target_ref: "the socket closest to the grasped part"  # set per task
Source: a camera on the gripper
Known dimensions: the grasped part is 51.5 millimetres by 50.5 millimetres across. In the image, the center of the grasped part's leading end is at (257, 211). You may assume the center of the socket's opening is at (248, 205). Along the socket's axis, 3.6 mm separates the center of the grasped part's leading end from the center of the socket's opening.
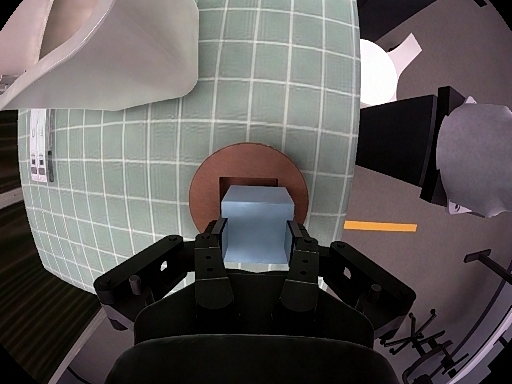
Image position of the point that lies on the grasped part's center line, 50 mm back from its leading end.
(256, 234)

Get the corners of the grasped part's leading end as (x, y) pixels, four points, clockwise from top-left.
(230, 184), (285, 187), (281, 235), (230, 233)

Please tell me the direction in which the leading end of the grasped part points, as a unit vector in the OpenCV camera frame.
[0.01, -0.25, 0.97]

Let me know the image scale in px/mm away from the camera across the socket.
1.0

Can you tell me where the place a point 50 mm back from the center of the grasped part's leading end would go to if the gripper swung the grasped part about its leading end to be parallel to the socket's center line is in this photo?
(256, 234)

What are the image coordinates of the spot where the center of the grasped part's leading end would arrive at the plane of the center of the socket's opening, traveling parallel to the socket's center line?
(257, 210)

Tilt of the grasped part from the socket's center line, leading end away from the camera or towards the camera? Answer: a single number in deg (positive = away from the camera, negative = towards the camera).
0

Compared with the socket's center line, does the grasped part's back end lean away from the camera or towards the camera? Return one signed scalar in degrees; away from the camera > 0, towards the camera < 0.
0

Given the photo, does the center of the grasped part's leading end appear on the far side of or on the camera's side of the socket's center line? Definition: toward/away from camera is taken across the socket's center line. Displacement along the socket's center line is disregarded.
Far side

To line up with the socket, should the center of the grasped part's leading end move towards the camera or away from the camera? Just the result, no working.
Towards

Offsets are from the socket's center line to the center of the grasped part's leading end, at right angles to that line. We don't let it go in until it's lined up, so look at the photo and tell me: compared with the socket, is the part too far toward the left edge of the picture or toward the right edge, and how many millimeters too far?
Toward the right edge, 9.0 mm

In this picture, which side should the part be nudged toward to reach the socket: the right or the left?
It should be nudged toward the left.
